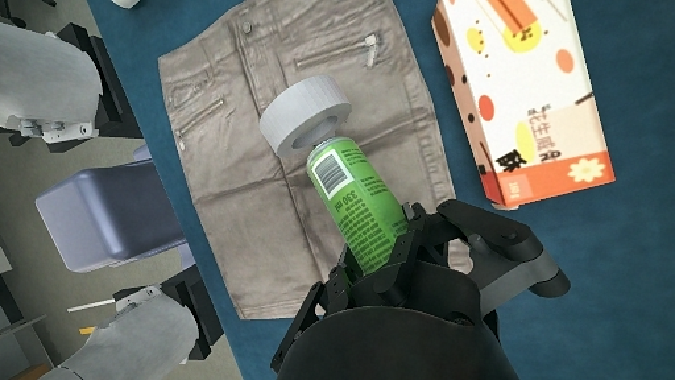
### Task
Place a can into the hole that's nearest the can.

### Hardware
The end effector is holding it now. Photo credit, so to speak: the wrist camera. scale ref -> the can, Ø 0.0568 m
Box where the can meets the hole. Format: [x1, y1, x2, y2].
[180, 50, 440, 310]
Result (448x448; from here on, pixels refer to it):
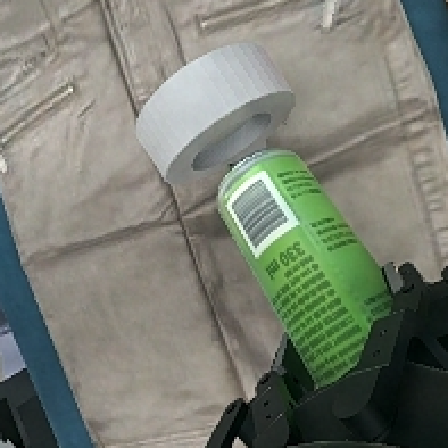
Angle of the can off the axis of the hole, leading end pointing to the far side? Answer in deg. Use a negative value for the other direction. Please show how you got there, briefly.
If it were straight, the can would be seen about 81° from end-on
It's seen about 57° from end-on
Its tail end leans 81 - 57 = 24° to the near side, so its leading end points to the far side
=> 24
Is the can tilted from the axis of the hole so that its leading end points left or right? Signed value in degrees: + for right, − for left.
0
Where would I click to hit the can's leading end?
(254, 177)
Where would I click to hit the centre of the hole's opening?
(232, 143)
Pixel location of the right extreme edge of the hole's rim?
(271, 116)
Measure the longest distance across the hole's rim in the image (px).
95 px
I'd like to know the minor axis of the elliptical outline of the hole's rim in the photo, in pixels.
26 px
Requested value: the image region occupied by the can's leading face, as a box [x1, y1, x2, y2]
[218, 146, 288, 203]
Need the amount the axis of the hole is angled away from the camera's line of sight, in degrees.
75°
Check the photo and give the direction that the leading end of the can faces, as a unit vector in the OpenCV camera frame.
[-0.48, -0.79, 0.38]
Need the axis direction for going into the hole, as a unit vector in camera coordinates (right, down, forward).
[-0.54, -0.84, -0.02]
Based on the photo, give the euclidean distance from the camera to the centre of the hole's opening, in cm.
22.7 cm
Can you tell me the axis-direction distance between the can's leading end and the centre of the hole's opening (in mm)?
26.3 mm
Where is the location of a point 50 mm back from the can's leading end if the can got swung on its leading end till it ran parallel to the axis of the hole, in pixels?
(299, 246)
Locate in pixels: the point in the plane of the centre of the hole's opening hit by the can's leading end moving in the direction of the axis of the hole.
(230, 140)
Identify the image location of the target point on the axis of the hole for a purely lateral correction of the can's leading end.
(255, 178)
